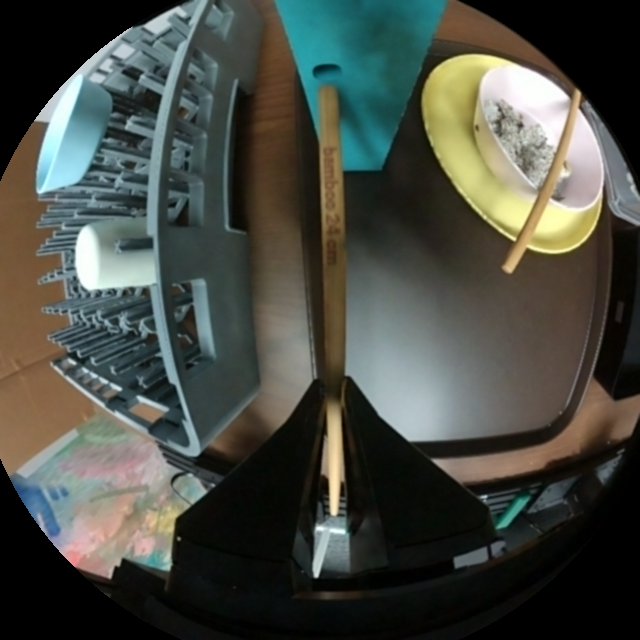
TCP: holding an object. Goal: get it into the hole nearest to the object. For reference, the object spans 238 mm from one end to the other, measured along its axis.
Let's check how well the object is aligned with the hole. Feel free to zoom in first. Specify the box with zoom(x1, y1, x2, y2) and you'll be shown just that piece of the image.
zoom(270, 60, 380, 170)
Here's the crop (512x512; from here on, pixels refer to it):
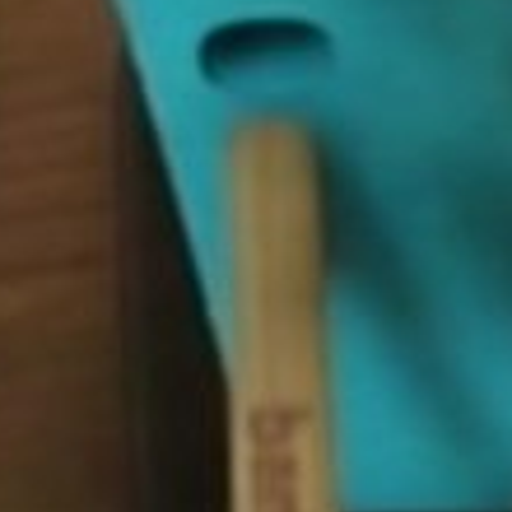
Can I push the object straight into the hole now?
Not yet. Tilt the object's tail end 4 degrees to the near side, pivoting on its leading end. Move the object 8.5 mm to the near side. Then guide it straight in.
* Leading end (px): (267, 130)
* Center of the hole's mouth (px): (266, 56)
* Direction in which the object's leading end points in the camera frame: [-0.03, -0.95, -0.31]
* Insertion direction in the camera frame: [-0.05, -0.97, -0.25]
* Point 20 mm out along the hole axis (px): (282, 241)
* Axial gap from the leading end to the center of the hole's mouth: 1.4 mm
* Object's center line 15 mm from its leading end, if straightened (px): (278, 263)
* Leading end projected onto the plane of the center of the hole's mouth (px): (266, 119)
